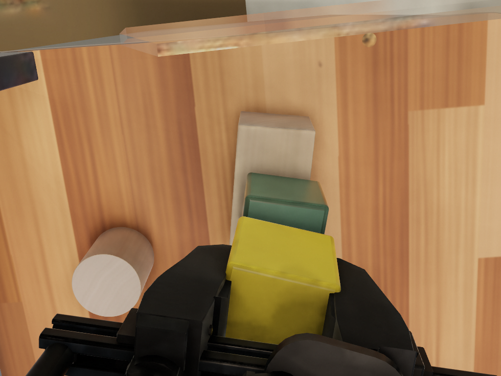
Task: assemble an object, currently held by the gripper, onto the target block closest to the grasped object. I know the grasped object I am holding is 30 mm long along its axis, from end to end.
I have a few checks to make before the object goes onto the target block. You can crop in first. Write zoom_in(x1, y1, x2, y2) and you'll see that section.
zoom_in(150, 100, 370, 320)
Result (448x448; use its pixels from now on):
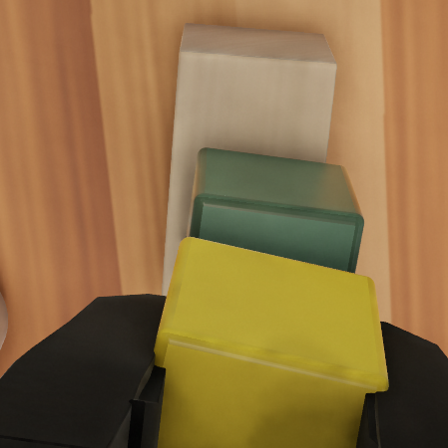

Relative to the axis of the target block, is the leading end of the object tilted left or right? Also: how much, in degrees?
Right, 4°

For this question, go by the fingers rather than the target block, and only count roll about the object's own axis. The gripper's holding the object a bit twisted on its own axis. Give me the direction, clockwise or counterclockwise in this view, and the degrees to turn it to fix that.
Counterclockwise, 6°

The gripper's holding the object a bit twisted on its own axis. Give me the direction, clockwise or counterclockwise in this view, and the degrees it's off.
Clockwise, 6°

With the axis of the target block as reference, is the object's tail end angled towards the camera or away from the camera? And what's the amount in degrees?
Away, 3°

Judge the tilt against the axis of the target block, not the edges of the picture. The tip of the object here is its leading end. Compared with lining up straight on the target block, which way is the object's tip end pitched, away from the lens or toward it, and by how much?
Toward the lens, 3°

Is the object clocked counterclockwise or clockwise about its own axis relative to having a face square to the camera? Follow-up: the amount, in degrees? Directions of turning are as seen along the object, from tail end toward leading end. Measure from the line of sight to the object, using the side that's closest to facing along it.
Clockwise, 9°

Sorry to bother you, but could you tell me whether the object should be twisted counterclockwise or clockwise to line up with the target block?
Counterclockwise

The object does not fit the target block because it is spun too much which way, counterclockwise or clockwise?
clockwise

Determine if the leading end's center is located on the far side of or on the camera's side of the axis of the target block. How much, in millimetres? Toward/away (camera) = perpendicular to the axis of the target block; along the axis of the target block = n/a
0 mm

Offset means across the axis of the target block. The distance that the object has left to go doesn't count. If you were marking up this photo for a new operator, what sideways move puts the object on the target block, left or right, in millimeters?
Right, 2 mm
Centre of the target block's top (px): (268, 287)
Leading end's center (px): (258, 337)
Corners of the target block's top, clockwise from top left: (194, 194), (367, 217), (338, 375), (172, 354)
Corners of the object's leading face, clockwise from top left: (182, 231), (377, 275), (330, 436), (146, 395)
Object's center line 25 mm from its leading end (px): (251, 428)
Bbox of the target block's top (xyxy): [172, 194, 367, 375]
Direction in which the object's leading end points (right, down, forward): [0.08, -0.34, 0.94]
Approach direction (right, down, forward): [0.02, -0.29, 0.96]

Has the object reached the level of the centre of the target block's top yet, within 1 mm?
No
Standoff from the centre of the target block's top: 20 mm
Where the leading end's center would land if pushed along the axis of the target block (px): (254, 286)
